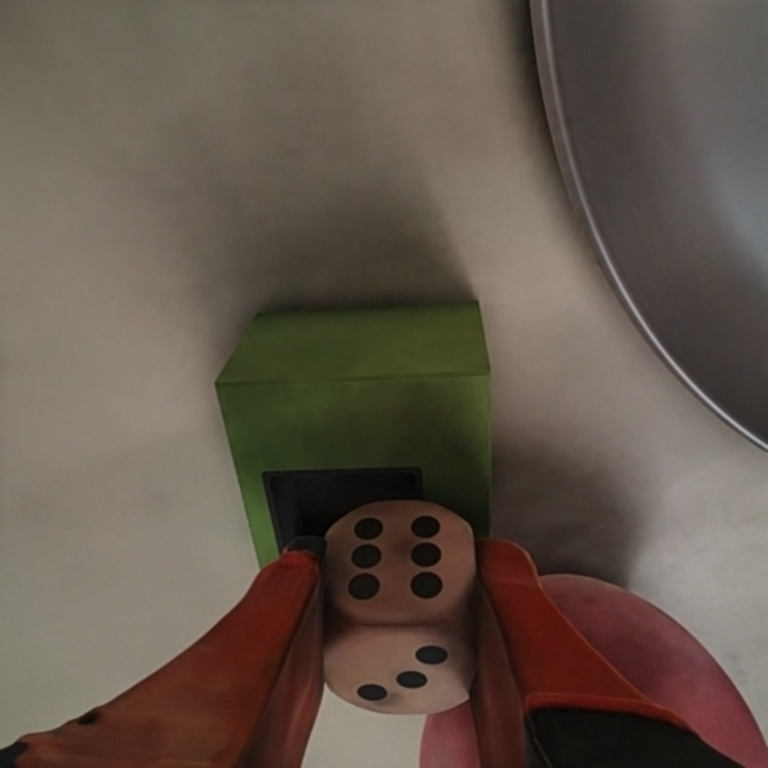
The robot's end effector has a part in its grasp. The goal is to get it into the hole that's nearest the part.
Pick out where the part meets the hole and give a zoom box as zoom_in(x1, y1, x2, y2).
zoom_in(210, 298, 680, 768)
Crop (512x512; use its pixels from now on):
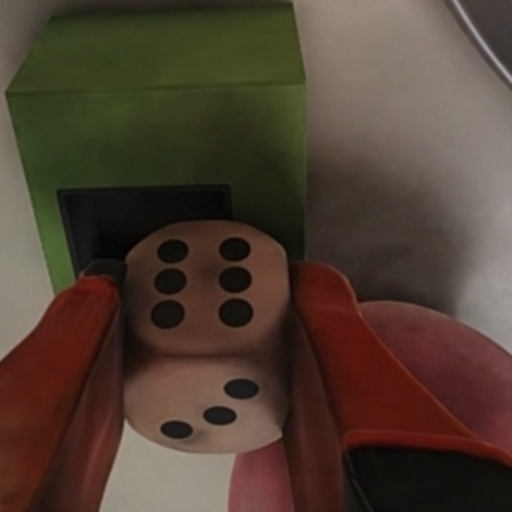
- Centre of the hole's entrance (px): (152, 256)
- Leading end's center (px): (210, 271)
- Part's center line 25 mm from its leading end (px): (208, 395)
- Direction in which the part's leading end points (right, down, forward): [0.04, -0.58, 0.81]
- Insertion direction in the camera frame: [0.07, -0.49, 0.87]
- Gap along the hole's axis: 3.4 mm
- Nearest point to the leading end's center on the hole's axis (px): (150, 268)
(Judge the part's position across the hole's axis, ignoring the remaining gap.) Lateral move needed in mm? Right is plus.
-11.5 mm
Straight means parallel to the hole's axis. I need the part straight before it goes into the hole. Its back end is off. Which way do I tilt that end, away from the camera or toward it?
Toward the camera.
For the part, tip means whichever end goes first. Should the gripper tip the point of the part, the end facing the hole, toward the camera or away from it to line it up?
Away from it
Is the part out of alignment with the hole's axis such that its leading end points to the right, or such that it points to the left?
Left
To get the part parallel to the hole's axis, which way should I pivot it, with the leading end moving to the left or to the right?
Right
